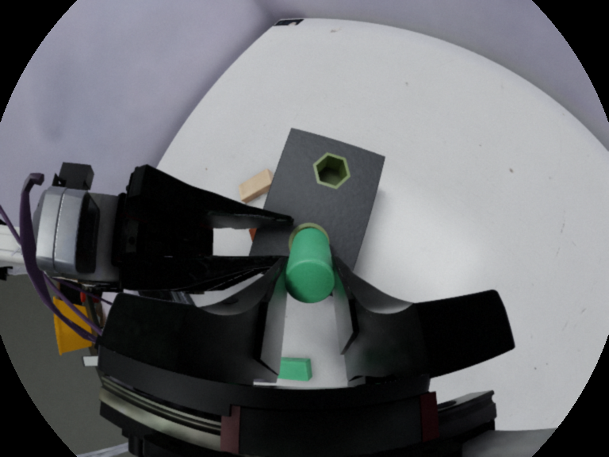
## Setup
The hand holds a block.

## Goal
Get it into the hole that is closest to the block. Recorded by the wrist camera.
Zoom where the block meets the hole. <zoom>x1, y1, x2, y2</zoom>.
<zoom>260, 190, 380, 310</zoom>
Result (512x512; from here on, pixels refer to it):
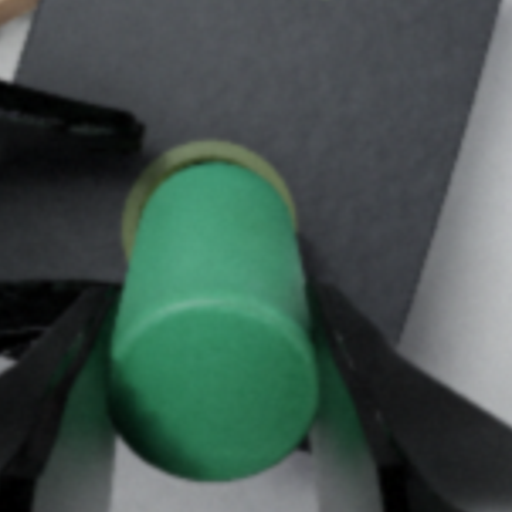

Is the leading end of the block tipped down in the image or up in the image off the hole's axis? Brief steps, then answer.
Leading end at (215, 235)
50 mm back along its center line: (213, 356)
If it were straight, that would be at (214, 254)
The difference has a component of 103.8 px down in the image
At about 6.83 px/mm, that's 103.8 / 6.83 = 15.2 mm
Its back end leans asin(15.2 / 50) = 18° that way, so its leading end points up in the image
Answer: Up
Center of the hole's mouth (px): (209, 228)
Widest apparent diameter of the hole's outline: 145 px
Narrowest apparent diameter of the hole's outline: 143 px
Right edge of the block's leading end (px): (294, 235)
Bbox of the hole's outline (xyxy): [137, 156, 281, 301]
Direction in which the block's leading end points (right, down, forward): [0.03, -0.29, 0.96]
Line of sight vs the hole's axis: 3°

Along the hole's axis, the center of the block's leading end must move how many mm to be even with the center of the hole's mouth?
Unclear from nearly end-on: probably 15 to 36 mm. A look from the side would settle it.
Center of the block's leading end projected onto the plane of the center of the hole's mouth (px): (216, 230)
